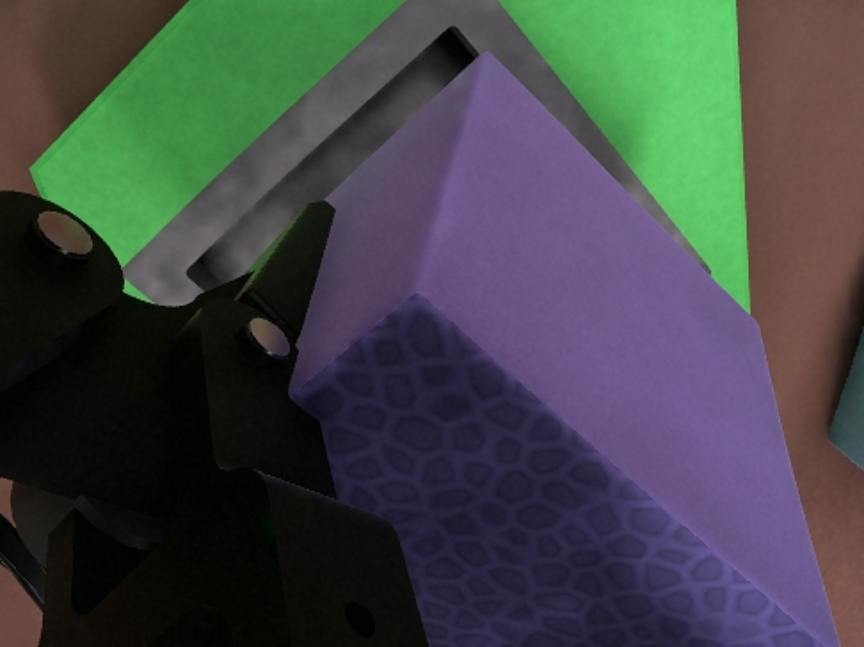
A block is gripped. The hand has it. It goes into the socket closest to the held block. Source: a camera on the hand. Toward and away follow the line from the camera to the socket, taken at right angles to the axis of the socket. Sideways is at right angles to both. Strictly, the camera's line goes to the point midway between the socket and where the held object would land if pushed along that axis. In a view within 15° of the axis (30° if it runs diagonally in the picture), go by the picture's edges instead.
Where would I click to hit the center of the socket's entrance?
(433, 273)
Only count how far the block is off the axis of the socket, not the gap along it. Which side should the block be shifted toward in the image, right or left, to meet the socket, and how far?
Left, 4.6 mm
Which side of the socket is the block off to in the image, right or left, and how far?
Right, 4.6 mm
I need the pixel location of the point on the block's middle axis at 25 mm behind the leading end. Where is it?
(465, 410)
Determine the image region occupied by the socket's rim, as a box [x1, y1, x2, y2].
[182, 15, 661, 479]
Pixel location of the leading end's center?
(483, 308)
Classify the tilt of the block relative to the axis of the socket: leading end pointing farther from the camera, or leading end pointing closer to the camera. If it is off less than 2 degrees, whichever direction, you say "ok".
closer
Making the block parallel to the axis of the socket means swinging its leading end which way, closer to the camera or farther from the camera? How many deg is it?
3 degrees farther
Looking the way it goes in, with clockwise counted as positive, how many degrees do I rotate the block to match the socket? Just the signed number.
+6
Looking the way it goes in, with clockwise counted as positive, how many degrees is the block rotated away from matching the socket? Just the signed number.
-6
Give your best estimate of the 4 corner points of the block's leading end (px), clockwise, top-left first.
(480, 38), (761, 323), (484, 495), (227, 294)
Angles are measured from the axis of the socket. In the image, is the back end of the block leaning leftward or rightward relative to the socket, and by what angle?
Leftward, 21°
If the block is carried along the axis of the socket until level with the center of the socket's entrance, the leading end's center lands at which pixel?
(454, 260)
